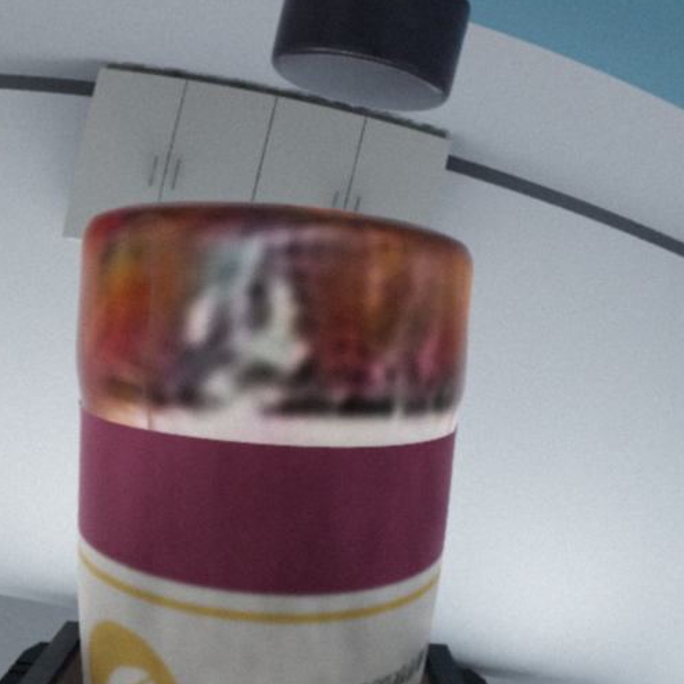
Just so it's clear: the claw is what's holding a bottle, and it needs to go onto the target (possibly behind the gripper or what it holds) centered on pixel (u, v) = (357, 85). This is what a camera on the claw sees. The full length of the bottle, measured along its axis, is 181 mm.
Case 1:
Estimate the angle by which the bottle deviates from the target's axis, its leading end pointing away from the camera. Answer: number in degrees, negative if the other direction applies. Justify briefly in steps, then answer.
If it were straight, the bottle would be seen about 84° from end-on
It's seen about 86° from end-on
Its tail end leans 86 - 84 = 2° farther from the camera, so its leading end points closer to the camera
=> -2
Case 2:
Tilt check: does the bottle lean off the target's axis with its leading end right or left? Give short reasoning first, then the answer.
Leading end at (279,216)
50 mm back along its center line: (259,505)
If it were straight, that would be at (218,503)
The difference has a component of 40.4 px right
At about 5.72 px/mm, that's 40.4 / 5.72 = 7.1 mm
Its tail end leans asin(7.1 / 50) = 8° that way, so its leading end points left
=> Left
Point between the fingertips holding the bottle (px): (253,677)
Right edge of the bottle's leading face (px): (458,234)
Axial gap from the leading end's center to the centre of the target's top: 25.8 mm
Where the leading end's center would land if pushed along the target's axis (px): (313,72)
